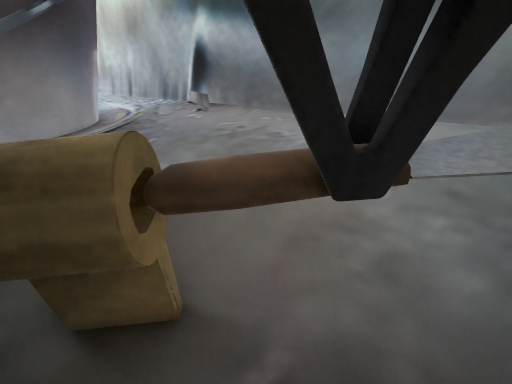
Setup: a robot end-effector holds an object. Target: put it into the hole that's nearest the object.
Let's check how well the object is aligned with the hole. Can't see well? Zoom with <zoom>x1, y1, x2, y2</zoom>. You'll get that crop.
<zoom>70, 60, 330, 320</zoom>
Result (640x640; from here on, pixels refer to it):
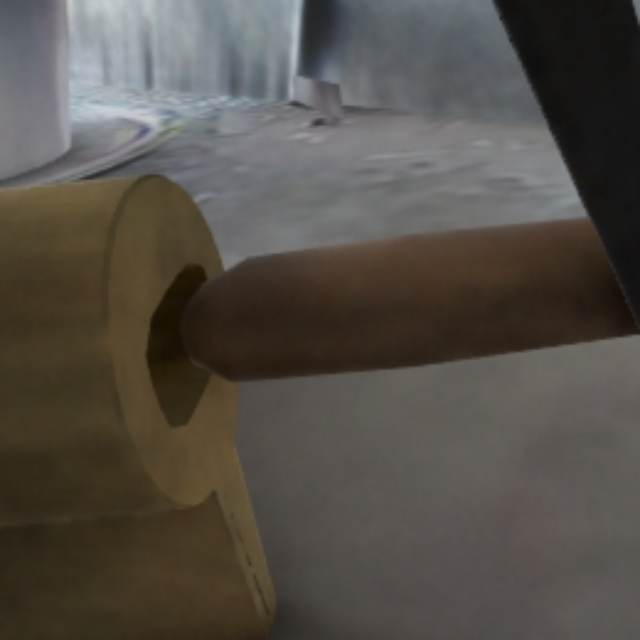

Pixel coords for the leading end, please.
(202, 321)

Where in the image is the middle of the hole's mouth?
(188, 340)

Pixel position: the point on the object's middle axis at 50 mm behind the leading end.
(573, 278)

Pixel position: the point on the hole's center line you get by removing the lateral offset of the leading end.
(200, 338)

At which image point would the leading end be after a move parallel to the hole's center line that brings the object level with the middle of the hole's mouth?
(190, 322)

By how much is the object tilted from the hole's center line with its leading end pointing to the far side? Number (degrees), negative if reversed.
5

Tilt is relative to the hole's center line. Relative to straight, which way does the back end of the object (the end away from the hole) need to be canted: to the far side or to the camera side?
Far side

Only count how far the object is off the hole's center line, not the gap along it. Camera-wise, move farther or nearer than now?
Nearer

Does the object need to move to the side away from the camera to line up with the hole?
No

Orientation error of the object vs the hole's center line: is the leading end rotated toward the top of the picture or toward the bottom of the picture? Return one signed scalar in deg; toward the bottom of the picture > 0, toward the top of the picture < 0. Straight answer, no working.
1

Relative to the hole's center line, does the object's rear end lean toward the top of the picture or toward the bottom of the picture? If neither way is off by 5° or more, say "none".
none
